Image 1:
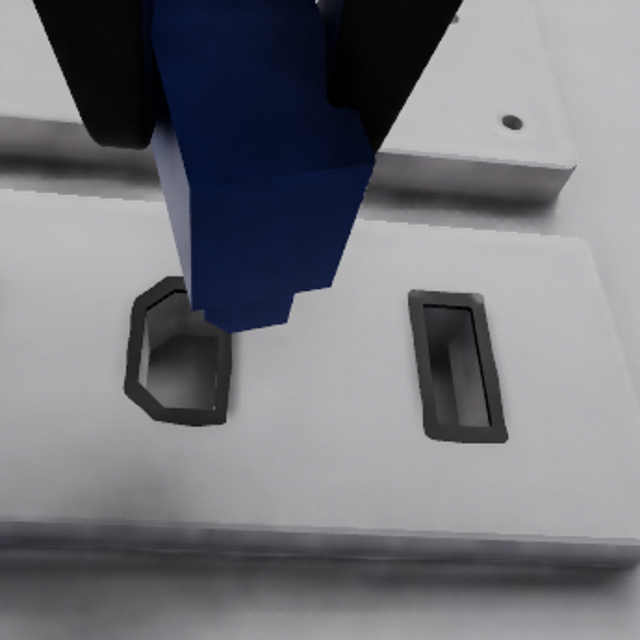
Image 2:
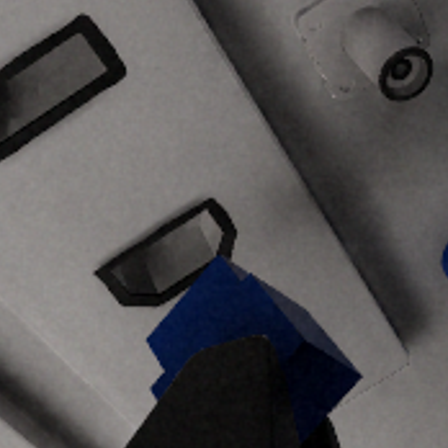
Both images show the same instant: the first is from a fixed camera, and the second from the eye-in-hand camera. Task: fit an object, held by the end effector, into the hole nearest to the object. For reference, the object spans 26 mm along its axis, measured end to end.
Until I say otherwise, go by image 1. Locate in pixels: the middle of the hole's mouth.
[180, 345]
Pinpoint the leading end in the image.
[229, 260]
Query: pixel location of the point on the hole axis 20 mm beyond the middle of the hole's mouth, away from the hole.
[178, 241]
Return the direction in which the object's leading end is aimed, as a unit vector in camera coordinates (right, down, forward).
[-0.10, 0.36, 0.93]
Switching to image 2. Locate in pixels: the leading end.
[200, 308]
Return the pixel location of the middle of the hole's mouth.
[173, 260]
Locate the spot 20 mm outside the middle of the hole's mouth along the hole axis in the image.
[207, 338]
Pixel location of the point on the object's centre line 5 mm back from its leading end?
[214, 328]
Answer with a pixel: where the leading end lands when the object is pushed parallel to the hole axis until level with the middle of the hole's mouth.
[166, 231]
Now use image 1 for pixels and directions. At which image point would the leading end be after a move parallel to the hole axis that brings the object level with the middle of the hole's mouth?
[221, 361]
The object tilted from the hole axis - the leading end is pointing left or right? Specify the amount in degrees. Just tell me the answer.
right, 0.6°
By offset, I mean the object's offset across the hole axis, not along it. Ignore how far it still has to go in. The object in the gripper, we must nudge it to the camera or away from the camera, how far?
Away from the camera, 2.2 mm.
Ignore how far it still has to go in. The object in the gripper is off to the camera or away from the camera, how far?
To the camera, 2.2 mm.
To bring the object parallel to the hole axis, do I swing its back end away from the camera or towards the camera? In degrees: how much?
away, 7.5°
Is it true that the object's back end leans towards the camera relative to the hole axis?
yes
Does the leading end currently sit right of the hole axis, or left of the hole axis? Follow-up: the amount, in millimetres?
right, 5.4 mm
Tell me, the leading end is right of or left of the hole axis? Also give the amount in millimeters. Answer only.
right, 5.4 mm
